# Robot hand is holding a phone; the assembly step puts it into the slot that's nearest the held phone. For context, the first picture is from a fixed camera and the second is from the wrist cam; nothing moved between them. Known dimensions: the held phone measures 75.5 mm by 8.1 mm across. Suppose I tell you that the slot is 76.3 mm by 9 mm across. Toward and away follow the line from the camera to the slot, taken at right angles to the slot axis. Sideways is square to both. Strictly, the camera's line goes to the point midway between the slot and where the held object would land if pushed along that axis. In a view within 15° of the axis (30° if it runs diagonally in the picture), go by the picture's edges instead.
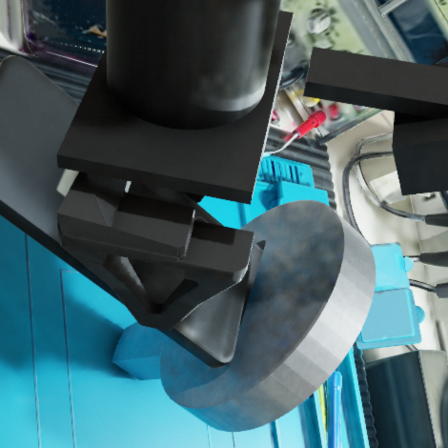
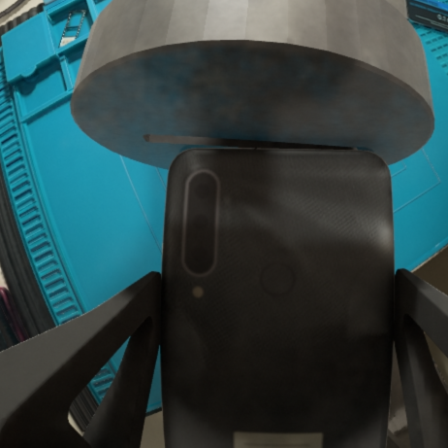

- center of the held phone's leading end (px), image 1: (239,310)
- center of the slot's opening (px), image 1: (242,299)
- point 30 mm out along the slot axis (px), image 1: (200,265)
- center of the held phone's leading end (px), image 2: (279,150)
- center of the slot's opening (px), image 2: (250,144)
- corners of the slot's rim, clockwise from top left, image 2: (140,133), (360,147), (352,154), (146,142)
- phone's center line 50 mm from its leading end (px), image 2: (277,302)
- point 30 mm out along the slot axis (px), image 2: (246,231)
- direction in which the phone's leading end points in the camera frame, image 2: [0.02, -0.96, 0.26]
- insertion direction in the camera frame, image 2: [0.03, -0.97, 0.25]
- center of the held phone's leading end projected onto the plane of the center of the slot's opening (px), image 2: (280,142)
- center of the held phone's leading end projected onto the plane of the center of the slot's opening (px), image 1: (243,313)
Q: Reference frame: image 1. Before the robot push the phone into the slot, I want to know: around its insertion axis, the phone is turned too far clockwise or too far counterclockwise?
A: Too far counterclockwise
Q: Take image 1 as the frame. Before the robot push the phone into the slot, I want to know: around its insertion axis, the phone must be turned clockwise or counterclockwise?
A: Clockwise
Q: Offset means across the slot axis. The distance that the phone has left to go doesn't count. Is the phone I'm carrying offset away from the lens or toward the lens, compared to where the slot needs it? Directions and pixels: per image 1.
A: It's offset toward the lens.
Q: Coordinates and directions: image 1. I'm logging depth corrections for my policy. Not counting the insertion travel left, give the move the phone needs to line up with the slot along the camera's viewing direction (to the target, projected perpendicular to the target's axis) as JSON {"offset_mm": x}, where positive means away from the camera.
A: {"offset_mm": 8.9}
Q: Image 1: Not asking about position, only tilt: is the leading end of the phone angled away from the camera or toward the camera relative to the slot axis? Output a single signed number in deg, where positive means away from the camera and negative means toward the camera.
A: 1.3
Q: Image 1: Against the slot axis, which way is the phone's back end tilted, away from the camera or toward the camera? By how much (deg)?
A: toward, 1.3°
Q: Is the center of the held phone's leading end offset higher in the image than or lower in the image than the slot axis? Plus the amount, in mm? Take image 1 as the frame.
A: lower, 5.5 mm
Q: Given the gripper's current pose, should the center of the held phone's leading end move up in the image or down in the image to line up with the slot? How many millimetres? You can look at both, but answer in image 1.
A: up, 5.5 mm
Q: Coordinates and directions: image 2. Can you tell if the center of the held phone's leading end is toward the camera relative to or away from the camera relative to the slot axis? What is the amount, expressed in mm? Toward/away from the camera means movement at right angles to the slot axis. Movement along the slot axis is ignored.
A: toward, 2.8 mm
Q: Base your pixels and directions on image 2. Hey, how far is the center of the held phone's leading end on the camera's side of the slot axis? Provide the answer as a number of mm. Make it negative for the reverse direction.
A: 2.8
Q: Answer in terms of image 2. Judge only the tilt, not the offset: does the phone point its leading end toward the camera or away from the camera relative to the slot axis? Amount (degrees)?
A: away, 1.0°
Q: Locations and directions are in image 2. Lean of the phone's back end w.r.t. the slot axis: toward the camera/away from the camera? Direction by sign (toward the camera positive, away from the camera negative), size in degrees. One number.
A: 1.0
